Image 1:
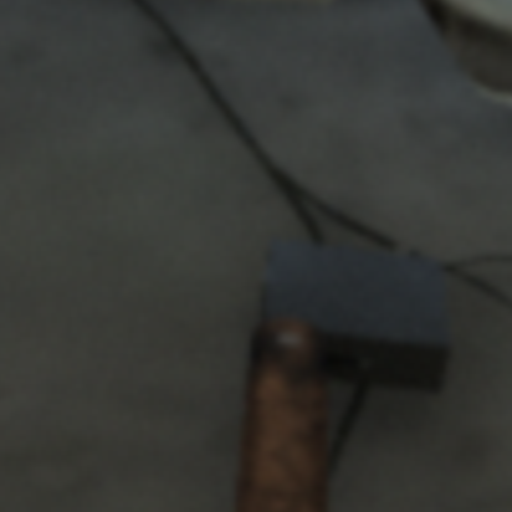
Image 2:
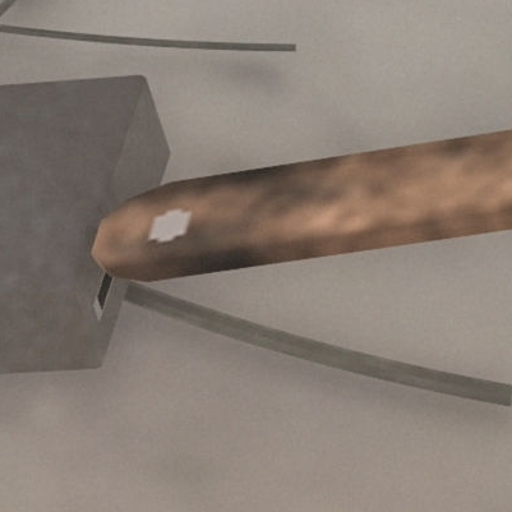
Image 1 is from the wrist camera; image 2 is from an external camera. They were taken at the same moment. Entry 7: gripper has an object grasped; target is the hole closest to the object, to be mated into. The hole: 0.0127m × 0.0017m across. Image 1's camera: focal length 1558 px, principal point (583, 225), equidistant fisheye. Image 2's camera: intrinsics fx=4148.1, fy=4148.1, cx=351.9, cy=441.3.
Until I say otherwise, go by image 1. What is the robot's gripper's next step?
Tilt the object's rear end 6.5° away from the camera, pivoting on its leading end. Twist it 2.5° clockwise, as seen from its rear end. Shift the object 0.6 cm right and 0.8 cm away from the camera. Then push it straight in.
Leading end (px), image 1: (290, 321)
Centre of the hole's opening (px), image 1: (323, 358)
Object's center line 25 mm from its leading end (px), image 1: (286, 397)
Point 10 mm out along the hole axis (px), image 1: (323, 393)
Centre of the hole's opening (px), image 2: (114, 258)
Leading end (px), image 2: (98, 240)
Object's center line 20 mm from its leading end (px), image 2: (304, 209)
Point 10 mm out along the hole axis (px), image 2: (217, 252)
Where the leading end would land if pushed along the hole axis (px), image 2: (76, 241)
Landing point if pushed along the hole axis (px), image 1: (290, 315)
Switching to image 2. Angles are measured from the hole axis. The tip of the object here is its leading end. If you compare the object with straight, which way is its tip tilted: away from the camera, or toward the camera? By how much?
Away from the camera, 4.7 degrees
